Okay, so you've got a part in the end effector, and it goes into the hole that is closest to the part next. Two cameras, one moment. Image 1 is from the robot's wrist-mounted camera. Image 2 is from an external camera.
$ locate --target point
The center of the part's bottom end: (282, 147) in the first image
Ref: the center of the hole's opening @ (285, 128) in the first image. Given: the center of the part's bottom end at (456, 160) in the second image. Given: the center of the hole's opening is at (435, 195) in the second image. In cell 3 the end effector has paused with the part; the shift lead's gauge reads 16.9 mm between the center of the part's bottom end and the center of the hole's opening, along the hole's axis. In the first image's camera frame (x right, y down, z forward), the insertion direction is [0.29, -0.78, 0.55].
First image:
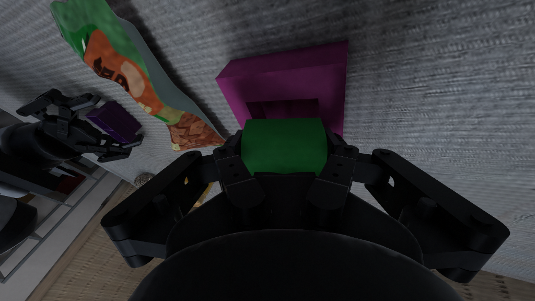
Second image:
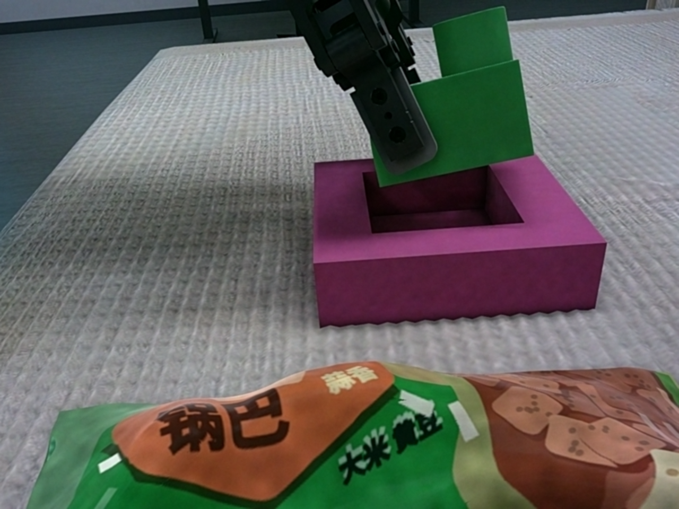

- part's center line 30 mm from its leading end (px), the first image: (283, 170)
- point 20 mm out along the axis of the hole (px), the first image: (280, 143)
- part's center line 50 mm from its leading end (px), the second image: (434, 48)
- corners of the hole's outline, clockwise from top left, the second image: (362, 172), (488, 163), (524, 223), (371, 233)
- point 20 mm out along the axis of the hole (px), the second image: (436, 155)
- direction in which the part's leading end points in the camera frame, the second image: [0.23, 0.94, 0.24]
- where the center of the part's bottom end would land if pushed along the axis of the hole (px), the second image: (454, 194)
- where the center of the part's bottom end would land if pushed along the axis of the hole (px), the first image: (286, 134)
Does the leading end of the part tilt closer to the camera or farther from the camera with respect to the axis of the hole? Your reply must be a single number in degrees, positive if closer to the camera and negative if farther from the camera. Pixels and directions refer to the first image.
-16
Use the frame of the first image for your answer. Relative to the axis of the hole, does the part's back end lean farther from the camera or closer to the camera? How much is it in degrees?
closer, 16 degrees
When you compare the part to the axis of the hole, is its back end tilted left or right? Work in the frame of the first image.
right
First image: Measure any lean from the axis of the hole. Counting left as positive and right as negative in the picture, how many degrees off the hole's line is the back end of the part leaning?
-12°
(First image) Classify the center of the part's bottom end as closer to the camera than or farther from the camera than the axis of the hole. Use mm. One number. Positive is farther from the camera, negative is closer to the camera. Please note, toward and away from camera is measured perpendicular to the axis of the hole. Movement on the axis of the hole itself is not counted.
8.5
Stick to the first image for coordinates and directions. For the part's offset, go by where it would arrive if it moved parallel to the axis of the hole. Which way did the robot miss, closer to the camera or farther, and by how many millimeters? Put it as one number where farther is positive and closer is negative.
+8.5 mm
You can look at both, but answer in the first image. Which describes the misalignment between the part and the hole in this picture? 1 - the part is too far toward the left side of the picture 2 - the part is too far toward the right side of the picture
2
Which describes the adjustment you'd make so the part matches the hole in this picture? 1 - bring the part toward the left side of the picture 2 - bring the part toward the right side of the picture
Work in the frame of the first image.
1
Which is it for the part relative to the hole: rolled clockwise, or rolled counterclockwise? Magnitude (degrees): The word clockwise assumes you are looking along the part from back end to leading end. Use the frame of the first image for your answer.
clockwise, 11 degrees
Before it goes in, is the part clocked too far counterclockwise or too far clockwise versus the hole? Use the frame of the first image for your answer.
clockwise
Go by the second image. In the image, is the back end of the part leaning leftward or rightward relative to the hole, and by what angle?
Leftward, 12°
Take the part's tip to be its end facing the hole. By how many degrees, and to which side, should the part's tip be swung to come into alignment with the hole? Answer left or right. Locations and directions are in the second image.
12 degrees, left
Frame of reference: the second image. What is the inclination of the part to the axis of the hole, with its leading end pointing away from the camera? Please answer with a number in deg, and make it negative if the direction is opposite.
-15
